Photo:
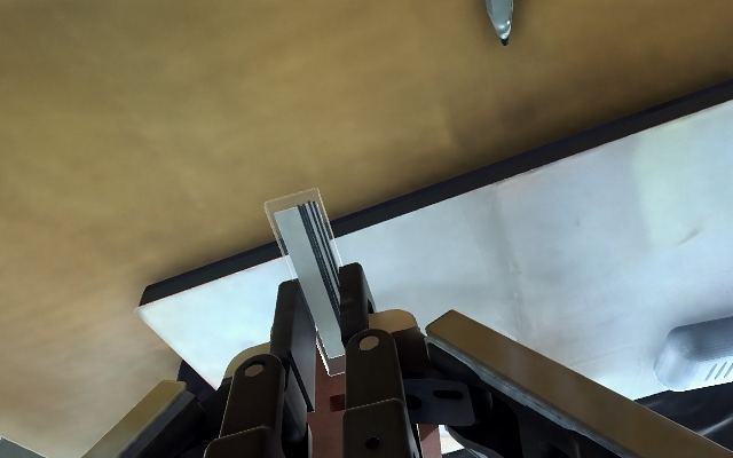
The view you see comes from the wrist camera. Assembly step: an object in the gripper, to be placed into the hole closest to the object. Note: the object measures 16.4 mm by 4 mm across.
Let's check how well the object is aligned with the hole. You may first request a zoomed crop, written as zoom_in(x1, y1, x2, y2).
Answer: zoom_in(240, 218, 480, 458)
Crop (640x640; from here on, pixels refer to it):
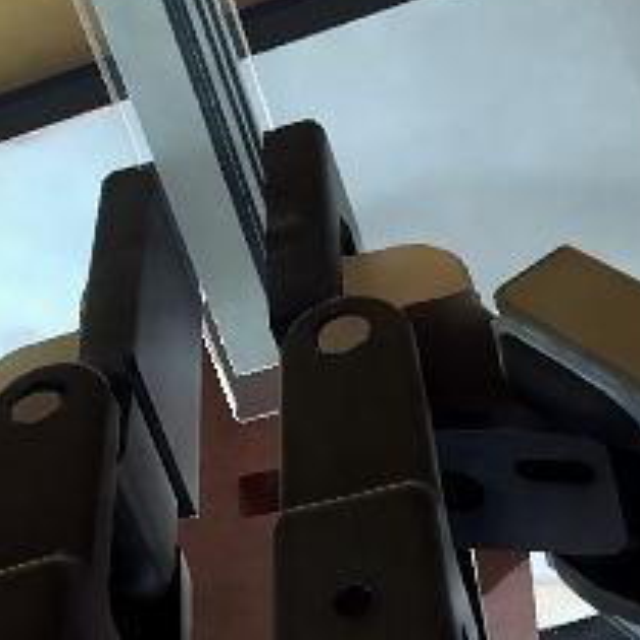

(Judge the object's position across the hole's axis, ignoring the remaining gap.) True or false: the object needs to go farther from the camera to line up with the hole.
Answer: False

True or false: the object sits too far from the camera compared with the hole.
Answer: True

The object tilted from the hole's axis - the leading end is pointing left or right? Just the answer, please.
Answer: right

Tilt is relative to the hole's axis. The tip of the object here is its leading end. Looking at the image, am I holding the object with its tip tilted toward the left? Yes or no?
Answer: No

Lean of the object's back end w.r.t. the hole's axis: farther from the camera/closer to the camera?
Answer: farther

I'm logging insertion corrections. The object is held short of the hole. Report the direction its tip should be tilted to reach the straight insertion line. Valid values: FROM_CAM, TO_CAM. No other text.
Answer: FROM_CAM
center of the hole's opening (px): [307, 483]
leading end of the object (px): [297, 399]
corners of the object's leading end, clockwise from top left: [236, 405], [355, 372], [359, 393], [237, 426]
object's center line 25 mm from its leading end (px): [243, 248]
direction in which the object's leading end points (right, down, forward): [0.25, 0.87, 0.43]
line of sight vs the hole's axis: 30.4°
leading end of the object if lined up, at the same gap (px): [299, 456]
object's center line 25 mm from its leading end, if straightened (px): [260, 283]
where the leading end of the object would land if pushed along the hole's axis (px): [305, 427]
